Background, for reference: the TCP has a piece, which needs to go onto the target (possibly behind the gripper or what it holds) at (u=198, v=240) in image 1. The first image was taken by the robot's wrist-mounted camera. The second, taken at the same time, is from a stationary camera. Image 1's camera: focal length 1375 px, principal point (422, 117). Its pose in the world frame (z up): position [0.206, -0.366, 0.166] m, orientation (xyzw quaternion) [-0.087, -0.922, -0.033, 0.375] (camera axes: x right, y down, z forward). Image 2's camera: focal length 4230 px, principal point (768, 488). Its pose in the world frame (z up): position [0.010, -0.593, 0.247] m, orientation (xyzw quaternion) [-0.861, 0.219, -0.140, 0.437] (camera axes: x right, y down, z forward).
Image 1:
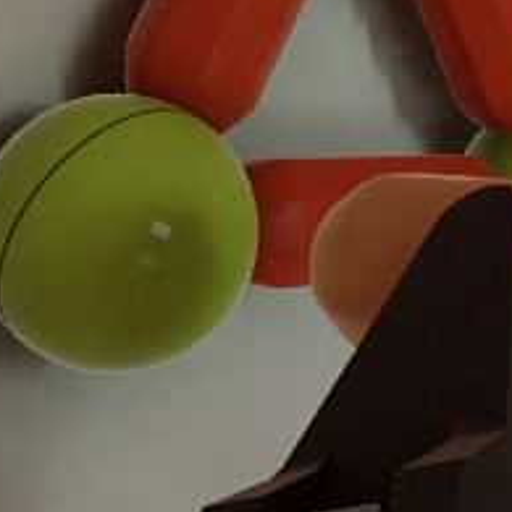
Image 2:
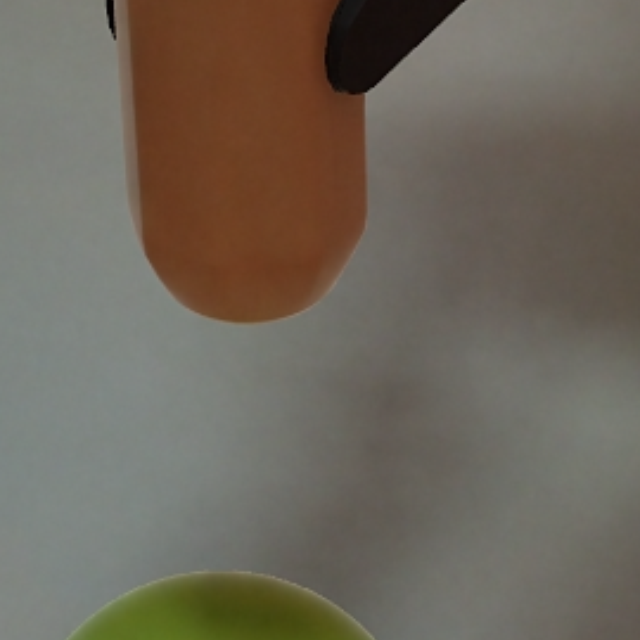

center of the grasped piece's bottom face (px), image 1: (194, 239)
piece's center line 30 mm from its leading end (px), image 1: (381, 264)
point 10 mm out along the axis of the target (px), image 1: (251, 246)
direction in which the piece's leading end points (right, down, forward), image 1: [-0.71, -0.02, 0.71]
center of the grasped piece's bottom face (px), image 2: (264, 559)
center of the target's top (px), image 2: (215, 611)
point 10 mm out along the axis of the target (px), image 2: (212, 513)
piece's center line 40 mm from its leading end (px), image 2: (245, 133)
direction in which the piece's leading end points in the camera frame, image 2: [-0.03, 0.82, 0.57]
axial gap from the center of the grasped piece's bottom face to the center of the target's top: 5.1 mm
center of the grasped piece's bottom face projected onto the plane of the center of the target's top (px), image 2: (265, 608)
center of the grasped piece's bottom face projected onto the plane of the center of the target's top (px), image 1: (168, 236)

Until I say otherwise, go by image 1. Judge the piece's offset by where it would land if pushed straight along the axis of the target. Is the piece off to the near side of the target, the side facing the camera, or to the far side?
near

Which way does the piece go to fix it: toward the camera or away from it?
Away from the camera, 4.1 mm.

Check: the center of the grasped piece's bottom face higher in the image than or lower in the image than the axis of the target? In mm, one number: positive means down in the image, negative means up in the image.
-0.1

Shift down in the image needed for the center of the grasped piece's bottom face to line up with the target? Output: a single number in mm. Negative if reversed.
+0.1
